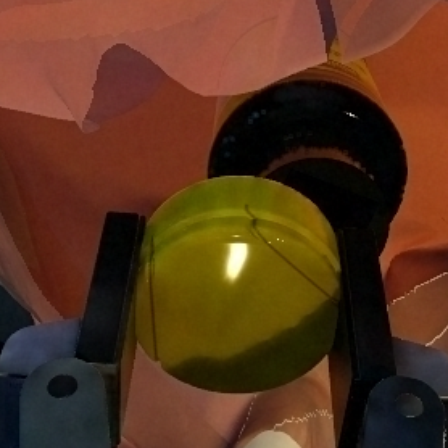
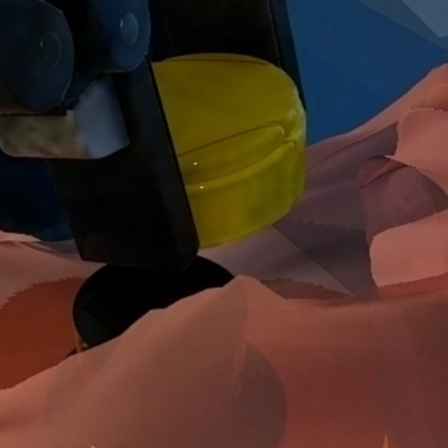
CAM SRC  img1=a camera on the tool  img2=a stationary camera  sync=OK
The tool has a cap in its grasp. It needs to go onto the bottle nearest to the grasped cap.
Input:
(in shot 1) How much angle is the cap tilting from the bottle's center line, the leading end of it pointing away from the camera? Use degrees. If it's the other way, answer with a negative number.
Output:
-7.1
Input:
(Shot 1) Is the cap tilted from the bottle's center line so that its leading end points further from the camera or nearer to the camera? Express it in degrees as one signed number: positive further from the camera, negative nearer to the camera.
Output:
-7.1
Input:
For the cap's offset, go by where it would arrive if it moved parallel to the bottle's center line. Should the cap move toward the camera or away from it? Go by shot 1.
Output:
away
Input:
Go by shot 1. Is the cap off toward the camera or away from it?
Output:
toward
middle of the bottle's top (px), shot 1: x=315, y=226
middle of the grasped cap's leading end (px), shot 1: x=239, y=261
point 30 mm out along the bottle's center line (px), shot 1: x=327, y=298
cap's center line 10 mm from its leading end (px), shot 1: x=238, y=293
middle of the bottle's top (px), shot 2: x=158, y=306
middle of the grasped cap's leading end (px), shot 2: x=194, y=186
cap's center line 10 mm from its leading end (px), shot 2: x=187, y=139
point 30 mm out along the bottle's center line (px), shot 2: x=154, y=177
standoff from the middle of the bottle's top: 16 mm
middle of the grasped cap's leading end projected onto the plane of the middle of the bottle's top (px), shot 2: x=194, y=253
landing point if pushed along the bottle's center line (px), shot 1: x=240, y=225
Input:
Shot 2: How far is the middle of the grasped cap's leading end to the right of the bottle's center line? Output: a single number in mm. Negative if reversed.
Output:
7
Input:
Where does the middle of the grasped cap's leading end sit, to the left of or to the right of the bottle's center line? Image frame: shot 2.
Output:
right
